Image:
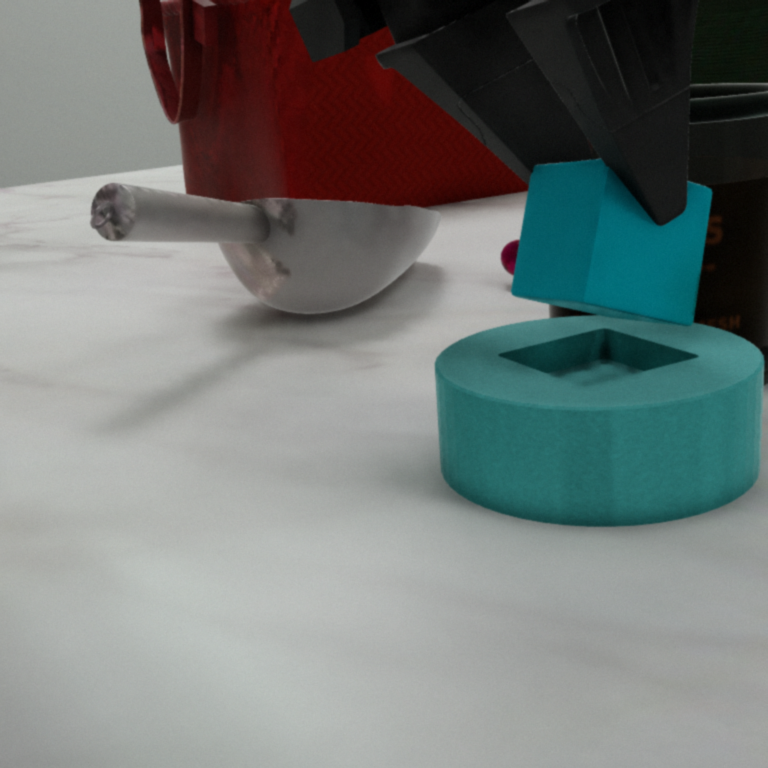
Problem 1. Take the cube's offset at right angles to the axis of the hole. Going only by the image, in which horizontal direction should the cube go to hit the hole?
Leftward
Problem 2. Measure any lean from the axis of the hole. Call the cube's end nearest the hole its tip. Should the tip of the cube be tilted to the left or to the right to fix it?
The tip should be tilted to the right.
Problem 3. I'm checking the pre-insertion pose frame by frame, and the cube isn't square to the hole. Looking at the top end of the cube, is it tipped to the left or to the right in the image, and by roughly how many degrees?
To the right, about 12°
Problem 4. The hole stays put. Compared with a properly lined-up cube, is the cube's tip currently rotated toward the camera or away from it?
The tip is rotated 17° toward the camera.
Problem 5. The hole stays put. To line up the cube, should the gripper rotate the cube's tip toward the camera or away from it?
Rotate the tip 17° away from the camera.
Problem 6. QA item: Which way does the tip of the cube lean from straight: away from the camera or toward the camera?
The tip leans 17° toward the camera.
